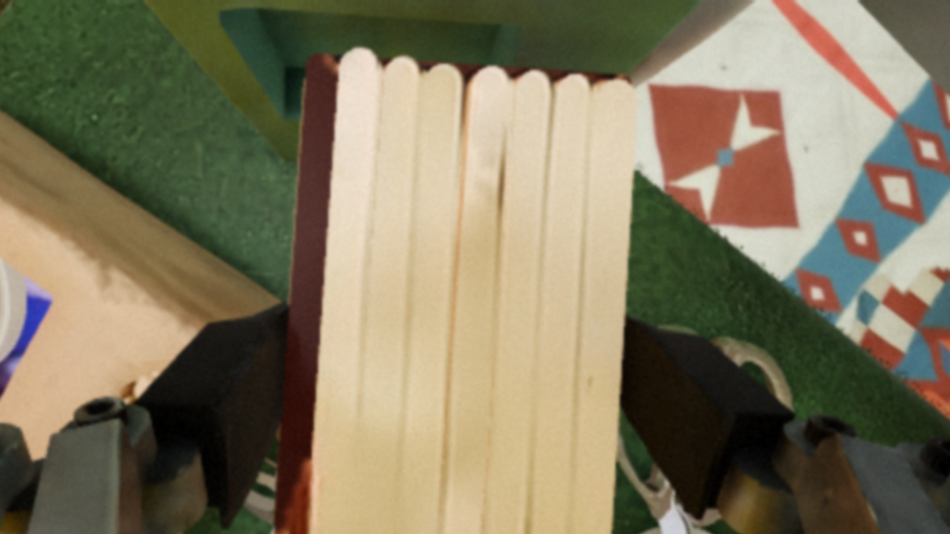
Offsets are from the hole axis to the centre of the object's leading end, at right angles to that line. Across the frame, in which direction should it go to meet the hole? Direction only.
left
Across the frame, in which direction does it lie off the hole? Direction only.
right
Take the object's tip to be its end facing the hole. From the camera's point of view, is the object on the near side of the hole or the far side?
The near side.
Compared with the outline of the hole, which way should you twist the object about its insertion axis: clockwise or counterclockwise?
Twist it clockwise.
